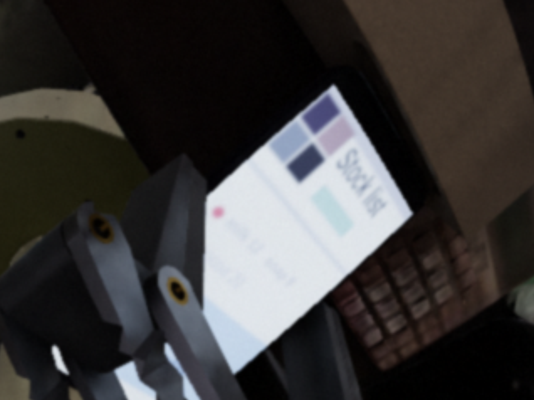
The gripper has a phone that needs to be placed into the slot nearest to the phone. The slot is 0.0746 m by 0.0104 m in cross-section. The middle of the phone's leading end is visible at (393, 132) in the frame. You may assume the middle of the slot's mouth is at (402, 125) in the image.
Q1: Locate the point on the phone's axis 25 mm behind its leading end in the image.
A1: (346, 175)
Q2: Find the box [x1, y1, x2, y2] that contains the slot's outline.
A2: [348, 38, 443, 200]
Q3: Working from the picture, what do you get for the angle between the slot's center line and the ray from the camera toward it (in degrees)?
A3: 75
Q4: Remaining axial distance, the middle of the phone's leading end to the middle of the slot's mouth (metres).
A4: 0.0021 m
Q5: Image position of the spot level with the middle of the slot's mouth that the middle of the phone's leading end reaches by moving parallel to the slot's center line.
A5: (398, 129)
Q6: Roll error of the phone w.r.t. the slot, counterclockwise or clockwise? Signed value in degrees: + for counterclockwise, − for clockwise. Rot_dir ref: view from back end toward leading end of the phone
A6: 0
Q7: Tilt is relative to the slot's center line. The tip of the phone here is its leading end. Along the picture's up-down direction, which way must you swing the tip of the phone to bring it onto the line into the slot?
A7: Downward
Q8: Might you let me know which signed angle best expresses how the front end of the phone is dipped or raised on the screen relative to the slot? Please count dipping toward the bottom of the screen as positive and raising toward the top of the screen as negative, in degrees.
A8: -4°
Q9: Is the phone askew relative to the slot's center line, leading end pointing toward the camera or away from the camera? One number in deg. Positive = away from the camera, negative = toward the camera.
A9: 5
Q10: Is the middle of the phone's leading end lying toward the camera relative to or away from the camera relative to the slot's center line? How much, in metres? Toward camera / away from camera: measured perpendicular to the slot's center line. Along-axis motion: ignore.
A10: Can't tell exactly from this view: probably between 0.0030 m away and 0.0130 m away. I'd look again from closer, or from another side.
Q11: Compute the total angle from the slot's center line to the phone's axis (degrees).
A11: 7
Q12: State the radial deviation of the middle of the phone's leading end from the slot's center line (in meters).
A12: 0.0082
